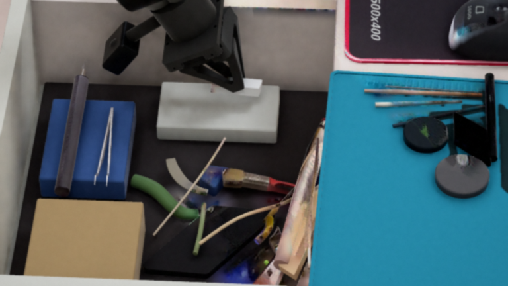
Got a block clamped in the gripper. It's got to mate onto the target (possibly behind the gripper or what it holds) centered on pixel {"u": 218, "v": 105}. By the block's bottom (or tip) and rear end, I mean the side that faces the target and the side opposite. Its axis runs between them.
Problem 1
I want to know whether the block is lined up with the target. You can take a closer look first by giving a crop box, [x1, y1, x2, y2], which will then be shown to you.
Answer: [100, 0, 380, 280]
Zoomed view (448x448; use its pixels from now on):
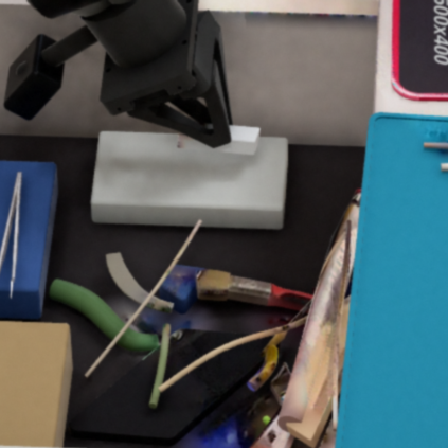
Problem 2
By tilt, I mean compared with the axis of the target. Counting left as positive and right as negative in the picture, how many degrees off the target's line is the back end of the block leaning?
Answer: -4.4°
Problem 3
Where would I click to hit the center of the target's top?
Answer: (190, 168)
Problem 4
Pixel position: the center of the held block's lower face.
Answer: (218, 144)
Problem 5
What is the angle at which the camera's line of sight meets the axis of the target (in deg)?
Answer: 45.1°
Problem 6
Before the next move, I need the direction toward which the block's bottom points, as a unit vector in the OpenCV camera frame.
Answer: [-0.07, 0.68, 0.73]
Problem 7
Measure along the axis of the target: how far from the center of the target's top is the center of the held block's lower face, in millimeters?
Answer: 19.0 mm
